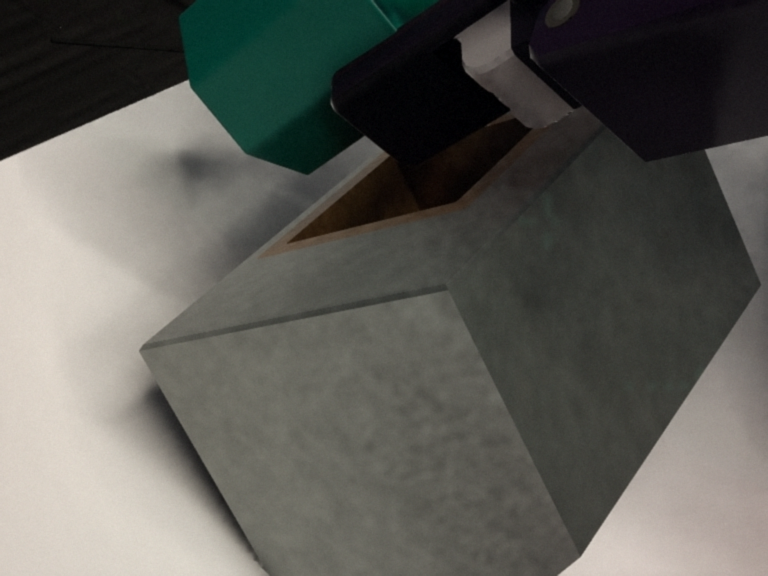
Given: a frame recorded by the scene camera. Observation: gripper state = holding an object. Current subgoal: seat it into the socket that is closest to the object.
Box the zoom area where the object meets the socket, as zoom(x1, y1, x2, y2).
zoom(170, 0, 610, 440)
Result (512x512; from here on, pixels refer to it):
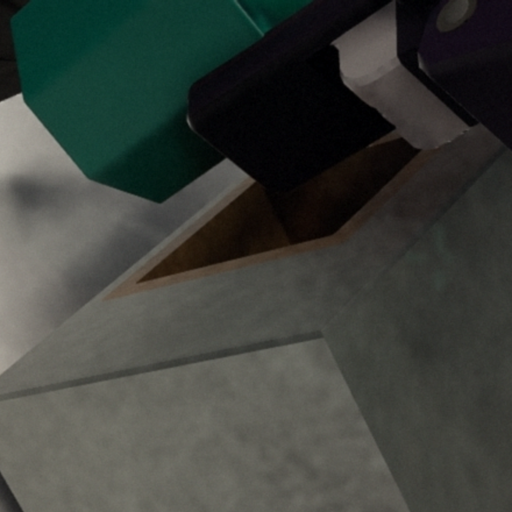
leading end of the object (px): (263, 125)
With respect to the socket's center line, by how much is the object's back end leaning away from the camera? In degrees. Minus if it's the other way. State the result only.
+4
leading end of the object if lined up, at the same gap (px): (254, 128)
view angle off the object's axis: 84°
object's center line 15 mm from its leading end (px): (203, 49)
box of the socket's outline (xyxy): [131, 122, 452, 285]
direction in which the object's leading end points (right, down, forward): [0.62, 0.76, 0.20]
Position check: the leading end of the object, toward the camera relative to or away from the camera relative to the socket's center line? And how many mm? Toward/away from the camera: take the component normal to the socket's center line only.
1.3 mm toward
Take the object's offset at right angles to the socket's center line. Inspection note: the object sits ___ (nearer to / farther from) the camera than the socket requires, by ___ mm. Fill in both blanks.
Nearer to, 1.3 mm
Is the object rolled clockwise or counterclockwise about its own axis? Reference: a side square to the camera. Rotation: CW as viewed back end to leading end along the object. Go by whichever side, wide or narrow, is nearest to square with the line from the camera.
clockwise
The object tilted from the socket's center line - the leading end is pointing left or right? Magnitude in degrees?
12° right
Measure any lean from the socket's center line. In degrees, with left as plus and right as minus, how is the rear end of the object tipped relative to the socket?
+12°
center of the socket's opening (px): (291, 204)
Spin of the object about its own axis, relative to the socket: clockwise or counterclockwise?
counterclockwise
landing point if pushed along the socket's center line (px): (300, 201)
